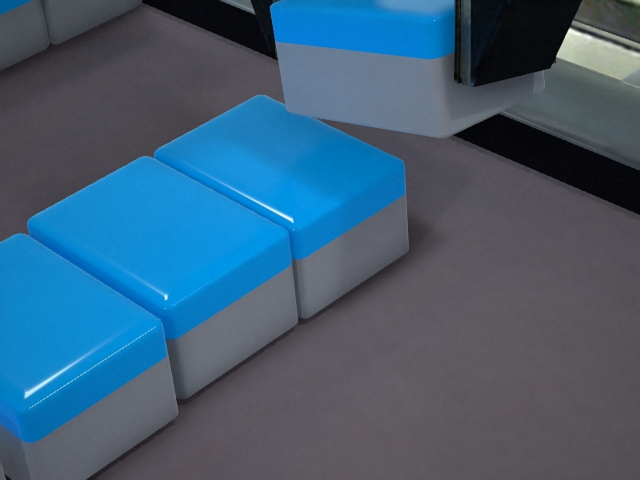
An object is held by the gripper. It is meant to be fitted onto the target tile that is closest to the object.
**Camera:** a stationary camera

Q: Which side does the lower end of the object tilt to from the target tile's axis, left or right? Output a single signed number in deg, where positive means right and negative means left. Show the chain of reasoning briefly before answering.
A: Lower end at (413, 103)
20 mm back along its center line: (402, 19)
If it were straight, that would be at (409, 26)
The difference has a component of 5.6 px left
At about 4.44 px/mm, that's 5.6 / 4.44 = 1.3 mm
Its rear end leans asin(1.3 / 20) = 4° that way, so its lower end points right
=> 4

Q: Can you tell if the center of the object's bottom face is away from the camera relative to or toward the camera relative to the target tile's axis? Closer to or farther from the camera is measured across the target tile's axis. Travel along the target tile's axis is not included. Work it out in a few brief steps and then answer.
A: Lower end at (413, 103), target tile at (276, 154)
Gap along the axis ≈ 10.0 mm
Pushed straight on, it lands at (415, 139)
Its miss has a component of 3.3 px away from the camera
Scale that way ≈ 2.26 px/mm
Offset = 3.3 / 2.26 = 1.5 mm
=> Away

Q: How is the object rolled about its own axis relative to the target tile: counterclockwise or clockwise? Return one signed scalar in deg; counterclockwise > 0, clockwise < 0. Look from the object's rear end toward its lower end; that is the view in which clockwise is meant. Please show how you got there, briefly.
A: Across its lower end, its midline runs from (336, 91) to (499, 115)
Matched to the target tile, that would run from (338, 91) to (496, 116)
So it's rolled about 2° counterclockwise
=> 2

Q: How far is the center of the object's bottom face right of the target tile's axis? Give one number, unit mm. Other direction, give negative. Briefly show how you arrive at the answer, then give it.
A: Lower end at (413, 103), target tile at (276, 154)
Gap along the axis ≈ 10.0 mm
Pushed straight on, it lands at (415, 139)
Its miss has a component of 139.6 px right
Scale that way ≈ 4.24 px/mm
Offset = 139.6 / 4.24 = 32.9 mm
=> 32.9

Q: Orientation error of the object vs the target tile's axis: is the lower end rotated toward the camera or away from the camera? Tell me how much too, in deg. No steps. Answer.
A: 14° toward

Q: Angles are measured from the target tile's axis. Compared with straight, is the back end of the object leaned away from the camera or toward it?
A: Away from the camera

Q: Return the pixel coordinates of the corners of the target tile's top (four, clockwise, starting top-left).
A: (148, 149), (260, 89), (408, 158), (294, 229)

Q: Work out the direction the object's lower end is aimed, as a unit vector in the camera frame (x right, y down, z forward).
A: [0.14, 0.92, 0.37]

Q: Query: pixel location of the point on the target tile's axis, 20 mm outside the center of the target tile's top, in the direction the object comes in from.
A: (268, 80)
